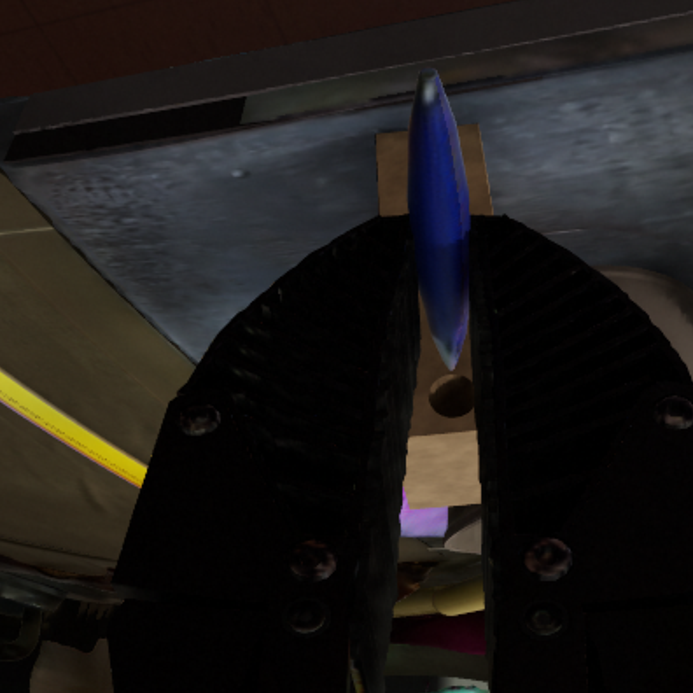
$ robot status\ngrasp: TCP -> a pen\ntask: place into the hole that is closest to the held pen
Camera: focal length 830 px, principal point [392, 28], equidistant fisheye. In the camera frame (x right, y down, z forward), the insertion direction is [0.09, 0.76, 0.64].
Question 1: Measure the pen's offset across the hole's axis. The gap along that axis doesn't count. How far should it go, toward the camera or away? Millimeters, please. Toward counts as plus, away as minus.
+4 mm

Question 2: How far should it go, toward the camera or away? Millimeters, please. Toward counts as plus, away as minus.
+4 mm

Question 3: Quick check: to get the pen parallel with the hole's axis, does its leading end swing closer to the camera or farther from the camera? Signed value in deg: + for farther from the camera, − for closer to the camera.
-1

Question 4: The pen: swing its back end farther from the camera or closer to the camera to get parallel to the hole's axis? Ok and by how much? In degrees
farther, 1°

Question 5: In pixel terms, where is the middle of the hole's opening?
[453, 395]

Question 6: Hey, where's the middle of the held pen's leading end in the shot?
[451, 367]

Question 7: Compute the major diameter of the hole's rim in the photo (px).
49 px

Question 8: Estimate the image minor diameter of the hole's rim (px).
43 px

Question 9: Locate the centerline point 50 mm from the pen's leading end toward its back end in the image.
[441, 234]

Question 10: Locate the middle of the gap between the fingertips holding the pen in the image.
[443, 279]

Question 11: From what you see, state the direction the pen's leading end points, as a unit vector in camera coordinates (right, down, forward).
[0.09, 0.75, 0.66]

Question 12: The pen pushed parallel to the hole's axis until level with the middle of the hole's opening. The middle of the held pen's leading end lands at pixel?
[452, 380]
